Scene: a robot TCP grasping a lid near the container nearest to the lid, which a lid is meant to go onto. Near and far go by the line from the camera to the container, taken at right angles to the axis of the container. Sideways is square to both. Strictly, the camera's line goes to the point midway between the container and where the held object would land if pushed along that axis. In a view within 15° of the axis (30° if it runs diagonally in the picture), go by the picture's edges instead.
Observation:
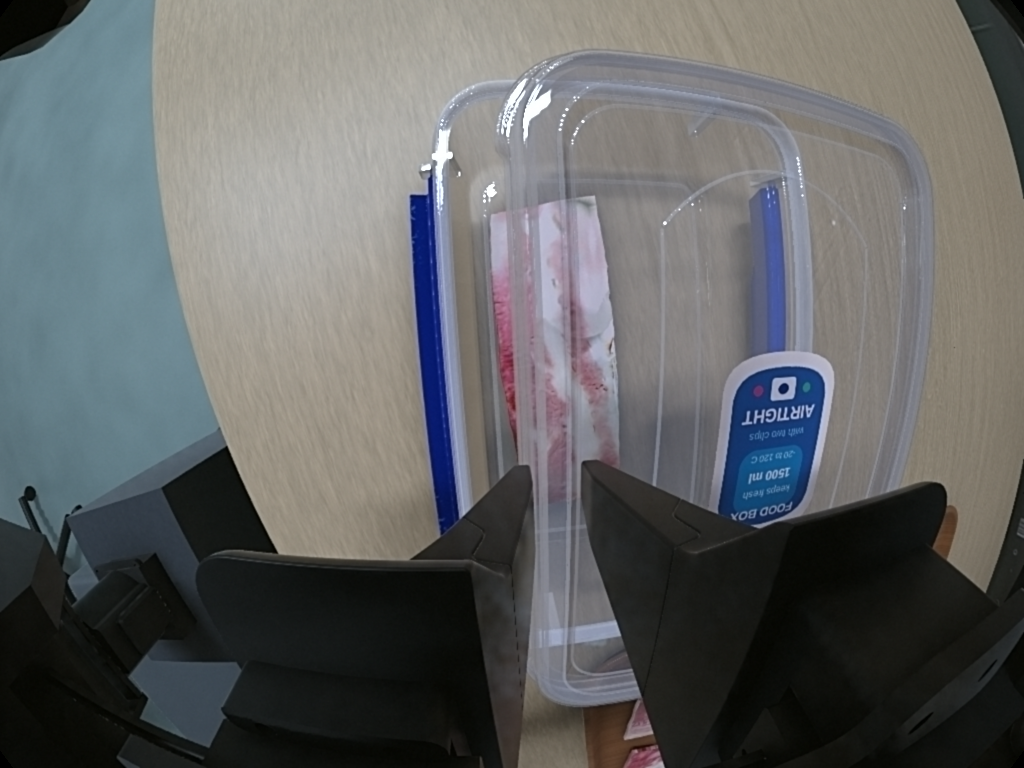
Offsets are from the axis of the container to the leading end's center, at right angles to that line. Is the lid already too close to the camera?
No

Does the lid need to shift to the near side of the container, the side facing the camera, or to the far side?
near

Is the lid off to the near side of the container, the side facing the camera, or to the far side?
far

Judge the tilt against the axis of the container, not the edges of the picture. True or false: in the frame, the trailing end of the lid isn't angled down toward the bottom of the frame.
False

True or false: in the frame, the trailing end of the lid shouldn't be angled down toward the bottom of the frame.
True
